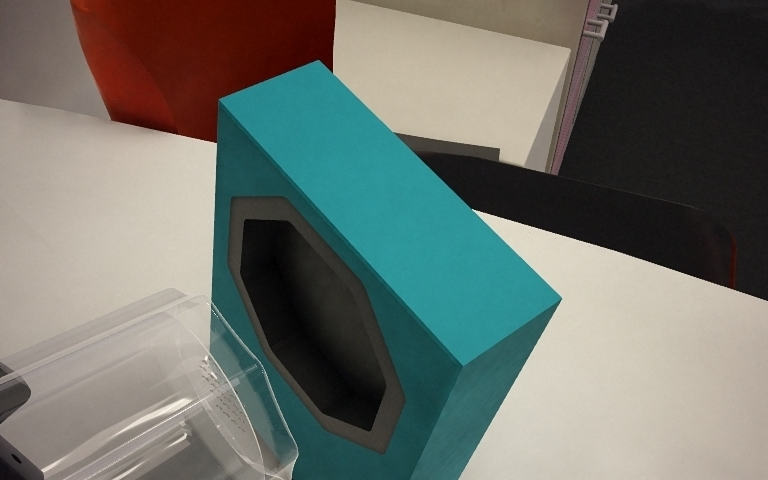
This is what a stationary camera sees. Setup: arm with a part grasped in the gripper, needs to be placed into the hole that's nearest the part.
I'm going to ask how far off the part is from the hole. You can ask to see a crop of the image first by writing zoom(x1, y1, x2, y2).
zoom(10, 20, 470, 480)
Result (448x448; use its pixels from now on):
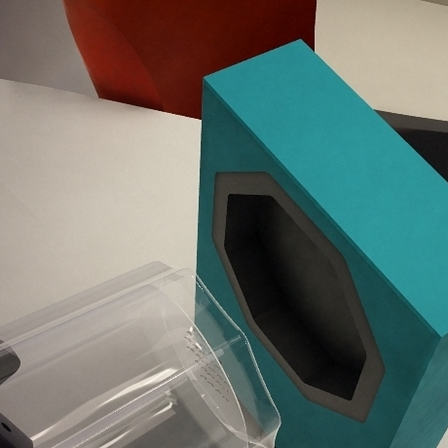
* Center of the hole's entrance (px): (288, 296)
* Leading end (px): (215, 357)
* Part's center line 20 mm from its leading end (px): (157, 392)
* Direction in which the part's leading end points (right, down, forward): [0.76, -0.42, 0.50]
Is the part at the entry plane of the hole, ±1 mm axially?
No
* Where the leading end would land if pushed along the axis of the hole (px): (291, 313)
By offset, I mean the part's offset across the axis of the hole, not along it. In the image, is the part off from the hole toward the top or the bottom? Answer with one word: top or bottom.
bottom
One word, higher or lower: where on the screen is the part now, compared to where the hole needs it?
lower
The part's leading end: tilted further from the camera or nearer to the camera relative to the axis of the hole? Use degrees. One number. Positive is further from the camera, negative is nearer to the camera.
0
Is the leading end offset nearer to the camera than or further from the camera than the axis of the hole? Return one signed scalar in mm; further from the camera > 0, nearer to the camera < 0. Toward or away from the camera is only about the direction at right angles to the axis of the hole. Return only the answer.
5.2
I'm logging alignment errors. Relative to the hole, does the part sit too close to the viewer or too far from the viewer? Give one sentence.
It sits too far from the viewer.
